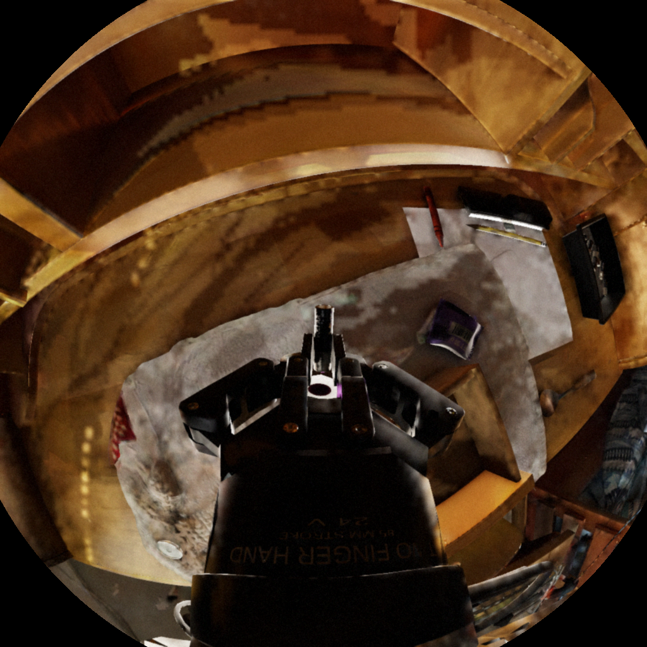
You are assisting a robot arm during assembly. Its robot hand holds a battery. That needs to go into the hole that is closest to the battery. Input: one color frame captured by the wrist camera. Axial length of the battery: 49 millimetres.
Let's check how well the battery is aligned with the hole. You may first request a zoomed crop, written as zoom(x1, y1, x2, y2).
zoom(240, 270, 380, 410)
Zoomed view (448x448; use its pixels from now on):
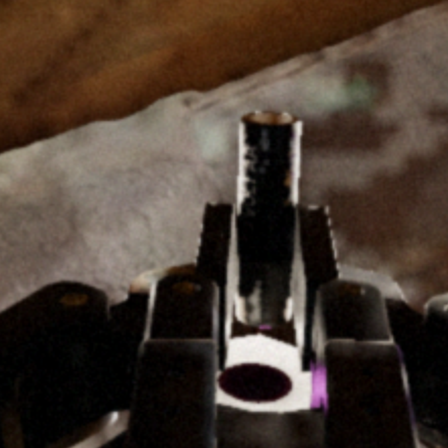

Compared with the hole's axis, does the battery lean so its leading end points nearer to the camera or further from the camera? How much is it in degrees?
1 deg further

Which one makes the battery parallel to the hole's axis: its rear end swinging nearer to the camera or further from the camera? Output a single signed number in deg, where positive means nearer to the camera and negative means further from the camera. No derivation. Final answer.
-1

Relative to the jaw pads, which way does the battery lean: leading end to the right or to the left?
Left

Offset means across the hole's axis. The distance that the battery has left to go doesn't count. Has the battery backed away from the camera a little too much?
Yes

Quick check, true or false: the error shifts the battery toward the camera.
False
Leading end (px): (262, 319)
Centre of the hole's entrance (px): (255, 382)
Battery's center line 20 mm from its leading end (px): (268, 242)
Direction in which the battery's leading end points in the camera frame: [-0.07, 0.95, 0.29]
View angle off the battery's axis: 63 deg
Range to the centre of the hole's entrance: 20.0 cm
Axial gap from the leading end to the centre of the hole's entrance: 16 mm
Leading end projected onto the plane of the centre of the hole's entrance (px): (257, 378)
